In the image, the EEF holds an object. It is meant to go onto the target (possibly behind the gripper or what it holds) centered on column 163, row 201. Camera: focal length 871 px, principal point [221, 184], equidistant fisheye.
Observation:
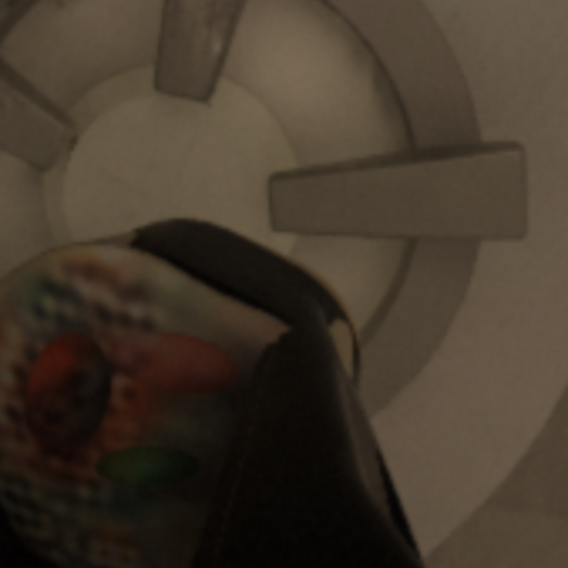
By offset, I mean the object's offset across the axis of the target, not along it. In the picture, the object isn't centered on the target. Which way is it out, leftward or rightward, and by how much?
Rightward, 23.3 mm

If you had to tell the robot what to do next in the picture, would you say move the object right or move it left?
I'd say move it left.
